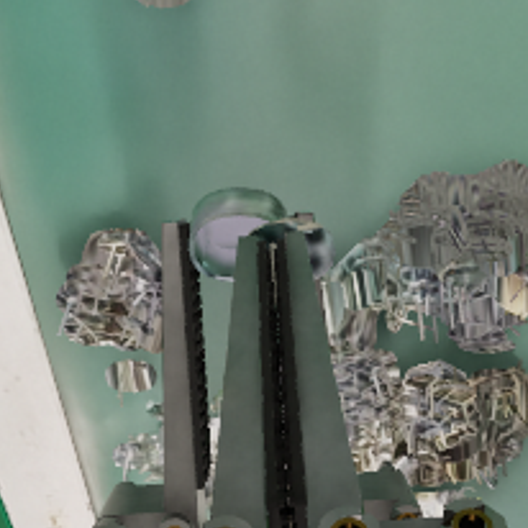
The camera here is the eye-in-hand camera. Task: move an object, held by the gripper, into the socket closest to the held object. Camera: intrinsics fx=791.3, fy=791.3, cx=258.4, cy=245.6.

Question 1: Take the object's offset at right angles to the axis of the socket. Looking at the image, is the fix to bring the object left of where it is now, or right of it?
The fix is to bring it left.
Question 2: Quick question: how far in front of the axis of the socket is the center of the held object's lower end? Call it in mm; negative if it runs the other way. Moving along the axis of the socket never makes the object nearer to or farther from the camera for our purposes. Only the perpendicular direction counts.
+3
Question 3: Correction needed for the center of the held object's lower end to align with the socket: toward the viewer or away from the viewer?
away
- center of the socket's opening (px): (239, 248)
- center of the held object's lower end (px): (288, 251)
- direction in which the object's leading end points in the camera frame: [-0.02, -0.57, 0.82]
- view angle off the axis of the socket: 36 degrees
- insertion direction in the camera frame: [-0.03, -0.58, 0.81]
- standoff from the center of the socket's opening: 7 mm
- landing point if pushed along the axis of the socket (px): (286, 236)
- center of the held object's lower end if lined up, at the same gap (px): (239, 263)
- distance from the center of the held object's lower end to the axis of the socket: 13 mm
